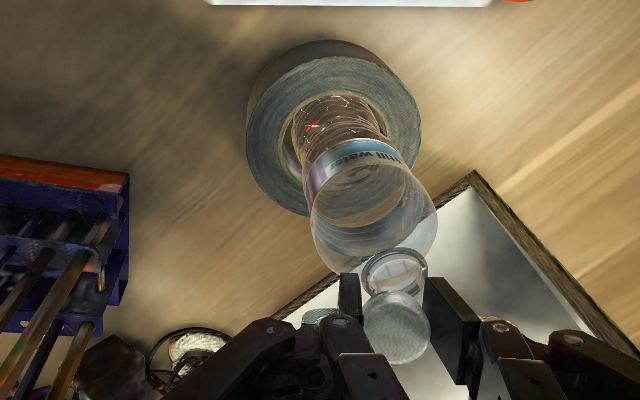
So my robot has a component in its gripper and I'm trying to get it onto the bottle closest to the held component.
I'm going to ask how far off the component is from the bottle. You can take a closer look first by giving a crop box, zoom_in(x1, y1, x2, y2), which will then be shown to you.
zoom_in(310, 250, 450, 390)
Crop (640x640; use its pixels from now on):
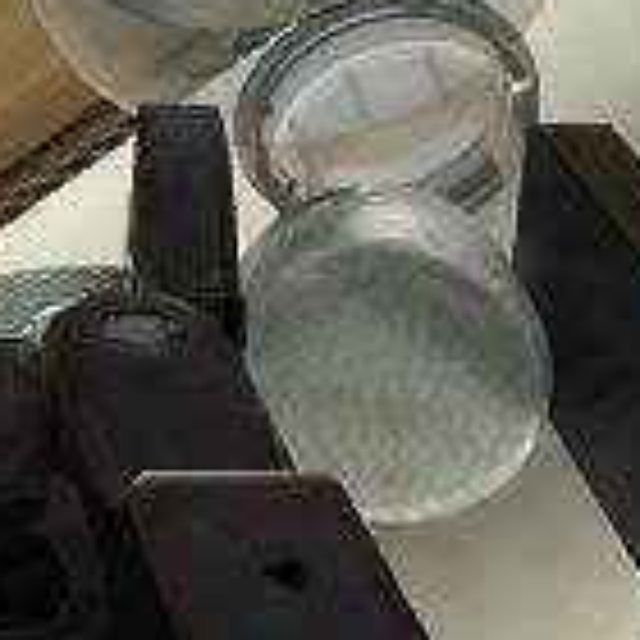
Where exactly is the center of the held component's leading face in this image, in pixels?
[371, 326]
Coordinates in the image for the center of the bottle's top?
[416, 189]
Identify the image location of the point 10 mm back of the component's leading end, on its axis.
[394, 392]
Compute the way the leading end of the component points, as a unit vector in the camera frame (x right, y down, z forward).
[-0.02, -0.25, 0.97]
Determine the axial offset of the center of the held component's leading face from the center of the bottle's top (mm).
14.8 mm
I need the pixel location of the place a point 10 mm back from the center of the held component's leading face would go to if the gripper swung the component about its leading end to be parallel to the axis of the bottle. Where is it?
[403, 422]
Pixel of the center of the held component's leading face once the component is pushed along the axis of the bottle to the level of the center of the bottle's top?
[328, 200]
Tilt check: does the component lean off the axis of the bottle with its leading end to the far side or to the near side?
far side
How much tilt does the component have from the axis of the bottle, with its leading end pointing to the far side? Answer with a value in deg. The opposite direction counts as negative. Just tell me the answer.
19
